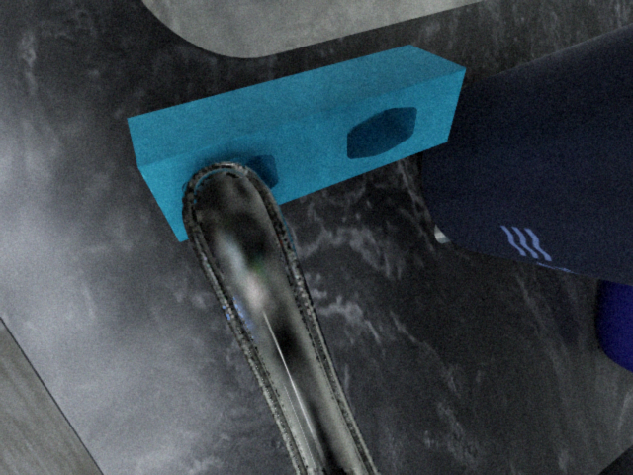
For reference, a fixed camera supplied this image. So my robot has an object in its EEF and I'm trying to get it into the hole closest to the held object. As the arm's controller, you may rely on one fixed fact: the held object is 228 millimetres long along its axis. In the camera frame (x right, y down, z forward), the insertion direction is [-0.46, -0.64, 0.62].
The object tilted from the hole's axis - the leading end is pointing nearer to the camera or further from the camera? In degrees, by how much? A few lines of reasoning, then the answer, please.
Leading end at x=214, y=172
50 mm back along its center line: x=287, y=348
If it were straight, that would be at x=296, y=333
The difference has a component of 9.6 px further from the camera
At about 2.75 px/mm, that's 9.6 / 2.75 = 3.5 mm
Its back end leans asin(3.5 / 50) = 4° that way, so its leading end points nearer to the camera
Final answer: nearer, 4°

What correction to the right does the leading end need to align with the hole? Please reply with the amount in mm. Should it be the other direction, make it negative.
2.8

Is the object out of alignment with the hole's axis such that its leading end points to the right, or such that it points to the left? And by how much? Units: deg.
right, 3°

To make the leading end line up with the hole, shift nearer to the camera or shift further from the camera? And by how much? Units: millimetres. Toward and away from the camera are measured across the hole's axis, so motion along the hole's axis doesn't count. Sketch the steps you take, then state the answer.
Leading end at x=214, y=172, hole at x=233, y=184
Gap along the axis ≈ 2.7 mm
Pushed straight in, it lands at x=212, y=167
Its miss has a component of 25.0 px nearer to the camera
Scale that way ≈ 3.2 px/mm
Offset = 25.0 / 3.2 = 7.8 mm
Final answer: further, 7.8 mm

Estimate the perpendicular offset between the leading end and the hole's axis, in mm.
8.3 mm
